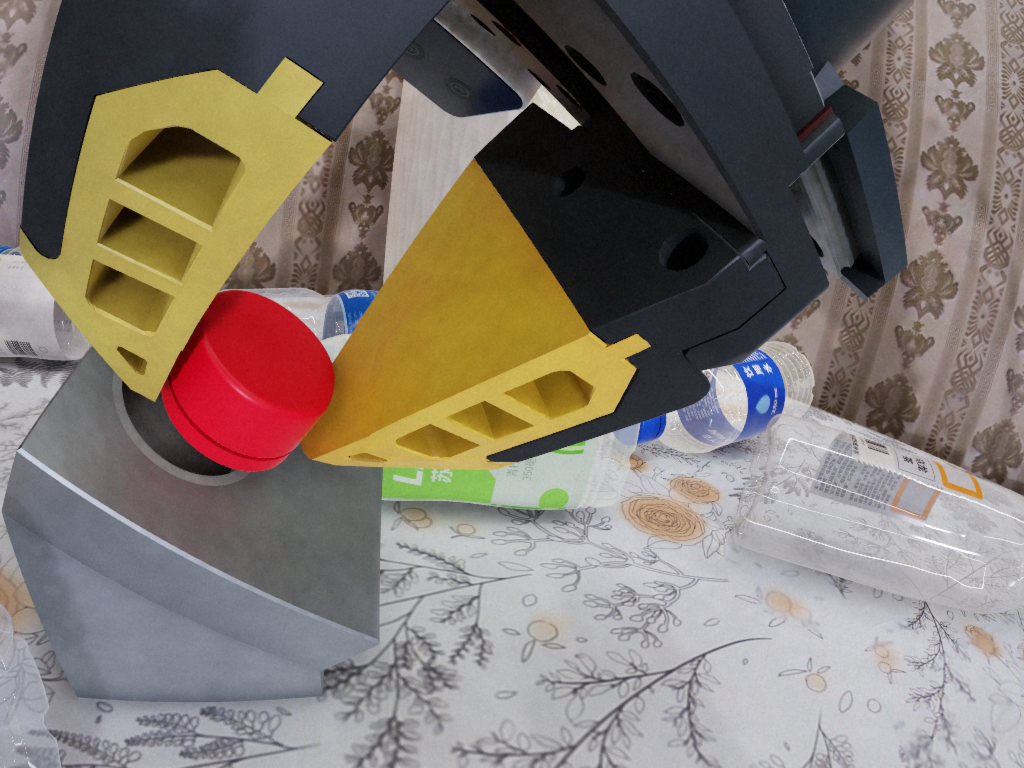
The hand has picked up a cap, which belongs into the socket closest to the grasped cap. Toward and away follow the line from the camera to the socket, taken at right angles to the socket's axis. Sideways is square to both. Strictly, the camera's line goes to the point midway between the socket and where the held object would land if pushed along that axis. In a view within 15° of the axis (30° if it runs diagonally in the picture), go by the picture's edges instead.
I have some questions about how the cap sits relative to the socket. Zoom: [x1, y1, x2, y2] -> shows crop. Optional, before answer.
[0, 230, 360, 590]
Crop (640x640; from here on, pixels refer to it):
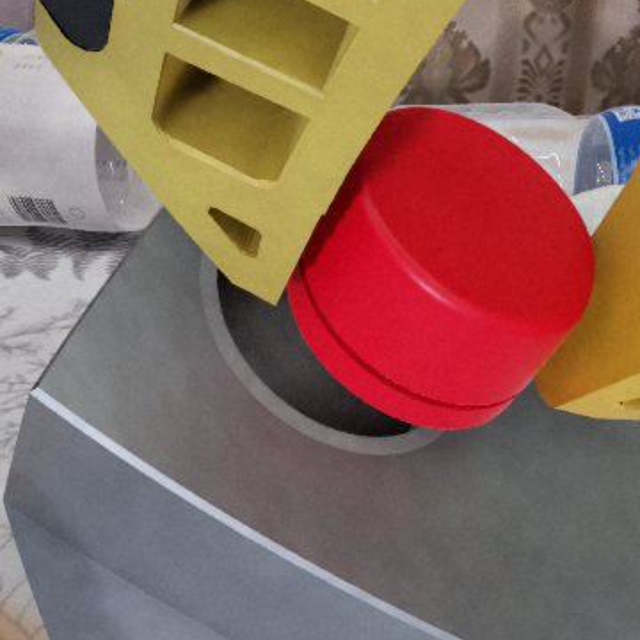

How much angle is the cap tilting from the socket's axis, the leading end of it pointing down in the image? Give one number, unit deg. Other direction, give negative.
4

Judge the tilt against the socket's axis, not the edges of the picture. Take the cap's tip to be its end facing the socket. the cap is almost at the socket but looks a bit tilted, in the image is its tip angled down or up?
its tip is angled down.
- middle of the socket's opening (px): (343, 310)
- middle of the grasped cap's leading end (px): (408, 312)
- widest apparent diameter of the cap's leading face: 271 px
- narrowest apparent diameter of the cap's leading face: 180 px
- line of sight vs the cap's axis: 49°
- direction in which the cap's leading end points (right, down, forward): [-0.72, 0.62, 0.31]
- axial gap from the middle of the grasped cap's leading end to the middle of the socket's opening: 8 mm
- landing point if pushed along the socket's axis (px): (373, 354)
